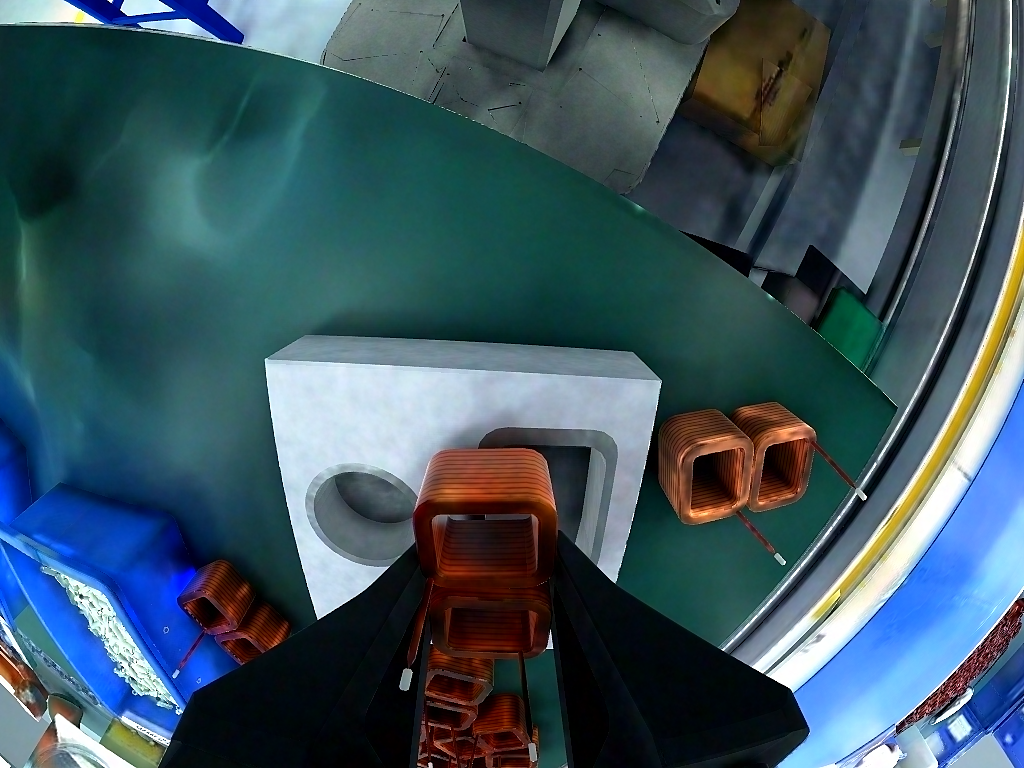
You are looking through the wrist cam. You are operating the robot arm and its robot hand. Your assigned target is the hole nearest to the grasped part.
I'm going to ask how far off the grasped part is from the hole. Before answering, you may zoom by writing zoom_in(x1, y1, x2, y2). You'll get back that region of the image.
zoom_in(340, 348, 760, 768)
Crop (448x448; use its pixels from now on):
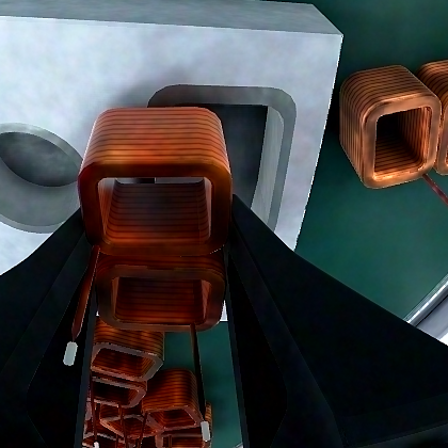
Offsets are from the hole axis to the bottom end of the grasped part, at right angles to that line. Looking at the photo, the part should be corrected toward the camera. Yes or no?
No
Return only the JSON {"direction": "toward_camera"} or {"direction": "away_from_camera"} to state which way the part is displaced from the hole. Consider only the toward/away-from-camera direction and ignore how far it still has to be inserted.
{"direction": "toward_camera"}
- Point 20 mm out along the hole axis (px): (220, 247)
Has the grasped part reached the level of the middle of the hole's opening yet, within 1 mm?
No
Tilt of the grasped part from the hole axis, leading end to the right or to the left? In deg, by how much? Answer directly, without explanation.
Left, 0.2 deg
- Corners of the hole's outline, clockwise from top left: (158, 100), (290, 106), (257, 265), (151, 263)
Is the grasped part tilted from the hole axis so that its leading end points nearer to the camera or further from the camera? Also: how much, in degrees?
Further, 0.1 deg
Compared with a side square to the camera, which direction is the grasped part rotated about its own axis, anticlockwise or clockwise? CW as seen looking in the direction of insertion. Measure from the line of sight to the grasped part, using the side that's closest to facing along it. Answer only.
Anticlockwise
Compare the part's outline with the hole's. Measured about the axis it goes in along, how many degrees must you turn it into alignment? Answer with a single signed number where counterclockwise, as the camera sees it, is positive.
-3.4 degrees
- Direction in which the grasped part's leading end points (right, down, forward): [-0.02, -0.33, 0.94]
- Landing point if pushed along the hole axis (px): (161, 185)
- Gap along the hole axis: 5.6 mm
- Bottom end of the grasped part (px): (160, 199)
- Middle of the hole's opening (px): (214, 195)
